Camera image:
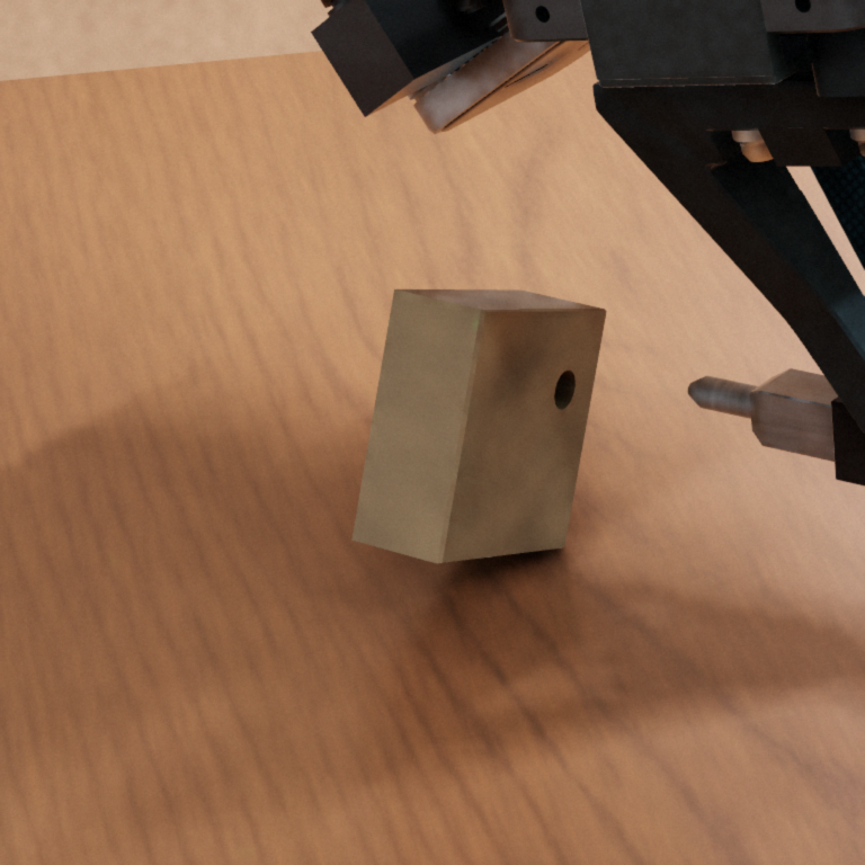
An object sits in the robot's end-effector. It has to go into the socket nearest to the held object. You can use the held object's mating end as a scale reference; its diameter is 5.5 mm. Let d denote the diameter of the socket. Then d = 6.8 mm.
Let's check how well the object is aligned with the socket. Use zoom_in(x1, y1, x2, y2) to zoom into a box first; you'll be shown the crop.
zoom_in(440, 150, 800, 510)
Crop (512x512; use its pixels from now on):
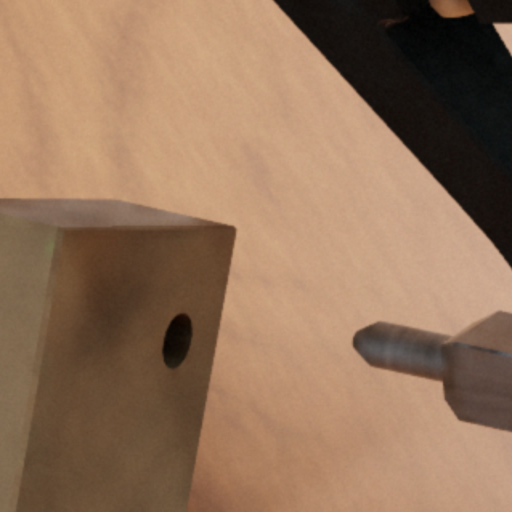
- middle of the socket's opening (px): (177, 341)
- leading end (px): (356, 339)
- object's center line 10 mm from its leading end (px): (428, 354)
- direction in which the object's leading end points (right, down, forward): [-0.78, -0.18, 0.59]
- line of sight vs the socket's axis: 62.1°
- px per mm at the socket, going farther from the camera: 4.0
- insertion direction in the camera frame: [-0.84, -0.21, 0.50]
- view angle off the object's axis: 57.6°
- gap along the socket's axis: 22 mm
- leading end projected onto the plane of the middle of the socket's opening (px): (192, 300)
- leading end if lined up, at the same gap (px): (340, 380)
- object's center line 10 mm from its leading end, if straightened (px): (432, 357)
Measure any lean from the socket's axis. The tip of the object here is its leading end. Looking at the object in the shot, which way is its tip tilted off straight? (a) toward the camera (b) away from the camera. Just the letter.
b
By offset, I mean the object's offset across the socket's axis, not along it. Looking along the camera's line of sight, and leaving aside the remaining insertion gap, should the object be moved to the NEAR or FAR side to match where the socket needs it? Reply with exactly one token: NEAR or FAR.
NEAR
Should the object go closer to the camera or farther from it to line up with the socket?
Closer
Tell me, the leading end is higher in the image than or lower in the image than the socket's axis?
higher
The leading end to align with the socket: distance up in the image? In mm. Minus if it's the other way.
-5
